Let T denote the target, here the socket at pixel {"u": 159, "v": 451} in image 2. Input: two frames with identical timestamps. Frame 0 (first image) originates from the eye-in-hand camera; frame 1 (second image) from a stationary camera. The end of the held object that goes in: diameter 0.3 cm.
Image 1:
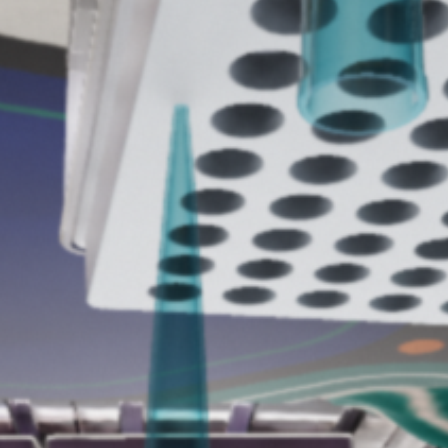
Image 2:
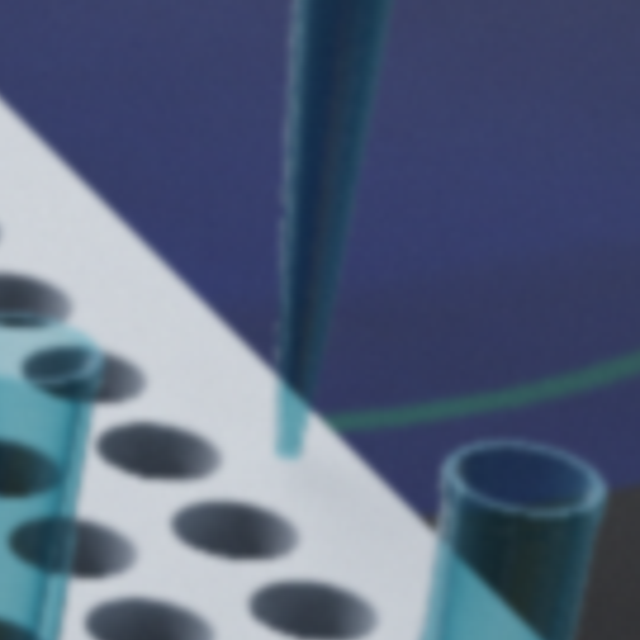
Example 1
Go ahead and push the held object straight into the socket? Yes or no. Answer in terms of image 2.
No. Tilt the held object's tail end 2° closer to the camera, pivoting on its leading end. Shift the held object 7.6 mm left. Then guide it straight in.
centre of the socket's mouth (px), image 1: [247, 121]
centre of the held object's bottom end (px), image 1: [181, 107]
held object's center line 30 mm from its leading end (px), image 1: [177, 402]
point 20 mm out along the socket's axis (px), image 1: [249, 310]
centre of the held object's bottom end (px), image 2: [287, 455]
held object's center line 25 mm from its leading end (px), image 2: [335, 67]
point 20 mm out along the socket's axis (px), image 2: [200, 146]
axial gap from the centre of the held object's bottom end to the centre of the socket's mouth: 0.2 mm
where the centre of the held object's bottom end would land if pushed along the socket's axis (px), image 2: [287, 458]
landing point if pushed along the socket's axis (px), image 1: [181, 105]
